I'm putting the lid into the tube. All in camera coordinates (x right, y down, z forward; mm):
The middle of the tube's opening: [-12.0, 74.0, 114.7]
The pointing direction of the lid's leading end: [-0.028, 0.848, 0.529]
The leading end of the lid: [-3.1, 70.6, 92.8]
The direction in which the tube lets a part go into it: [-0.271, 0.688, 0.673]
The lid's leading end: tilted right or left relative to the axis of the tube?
Right
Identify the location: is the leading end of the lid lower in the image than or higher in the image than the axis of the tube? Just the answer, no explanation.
Lower
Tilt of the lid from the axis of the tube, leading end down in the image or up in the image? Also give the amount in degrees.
Down, 12.4 degrees
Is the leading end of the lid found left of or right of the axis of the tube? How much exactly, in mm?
Right, 4 mm
